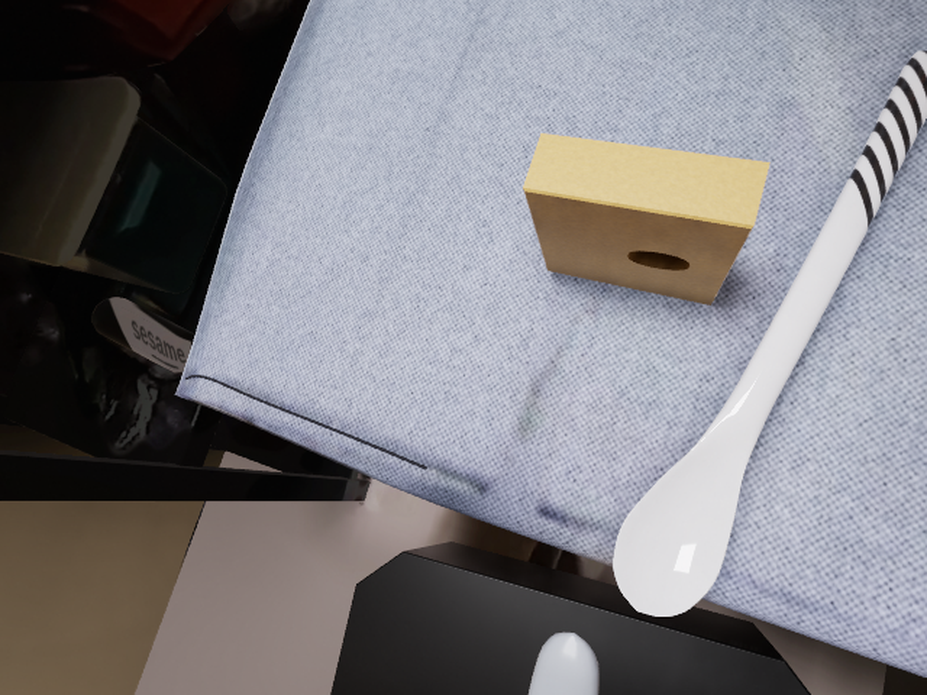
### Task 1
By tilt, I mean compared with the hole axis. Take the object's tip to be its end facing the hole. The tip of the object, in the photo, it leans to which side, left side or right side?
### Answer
left
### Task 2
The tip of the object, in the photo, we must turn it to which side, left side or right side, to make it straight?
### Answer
right
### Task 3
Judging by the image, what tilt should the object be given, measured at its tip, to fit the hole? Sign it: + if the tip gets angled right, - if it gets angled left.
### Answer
5°
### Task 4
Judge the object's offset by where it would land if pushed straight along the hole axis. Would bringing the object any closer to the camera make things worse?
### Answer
Yes
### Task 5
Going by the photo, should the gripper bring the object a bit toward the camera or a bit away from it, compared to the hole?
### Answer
A bit away from the camera, 1.6 mm.
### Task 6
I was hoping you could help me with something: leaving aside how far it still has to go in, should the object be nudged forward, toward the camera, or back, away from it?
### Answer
back
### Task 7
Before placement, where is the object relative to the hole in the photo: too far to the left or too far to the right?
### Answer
It's too far to the right.
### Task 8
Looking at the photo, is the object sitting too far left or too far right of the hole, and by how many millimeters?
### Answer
Too far right, 4.7 mm
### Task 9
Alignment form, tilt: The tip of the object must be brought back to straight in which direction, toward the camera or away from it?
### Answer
The tip must be brought back 24° away from the camera.
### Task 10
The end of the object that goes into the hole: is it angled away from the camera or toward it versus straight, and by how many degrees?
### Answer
Toward the camera, 24°
